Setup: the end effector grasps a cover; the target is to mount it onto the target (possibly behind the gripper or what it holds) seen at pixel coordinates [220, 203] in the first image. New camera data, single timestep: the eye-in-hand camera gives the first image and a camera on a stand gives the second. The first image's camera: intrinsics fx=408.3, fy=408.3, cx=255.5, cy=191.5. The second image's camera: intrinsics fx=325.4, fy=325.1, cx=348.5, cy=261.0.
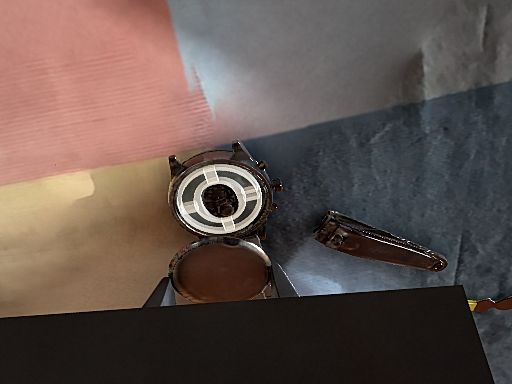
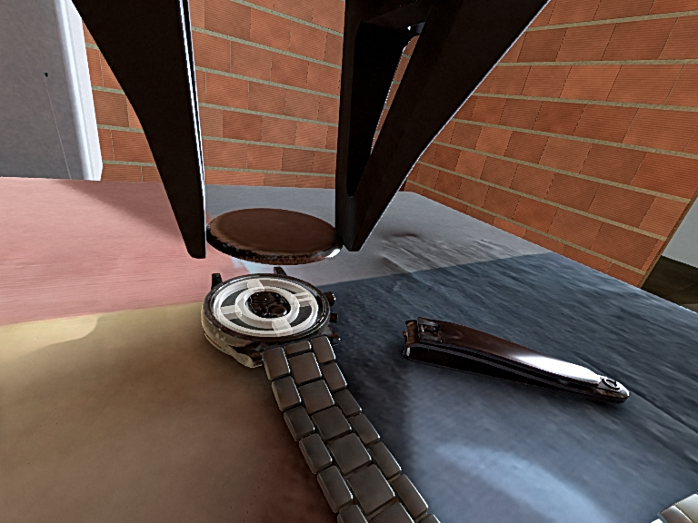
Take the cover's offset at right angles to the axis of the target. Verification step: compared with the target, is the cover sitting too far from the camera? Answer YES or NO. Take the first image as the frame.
YES
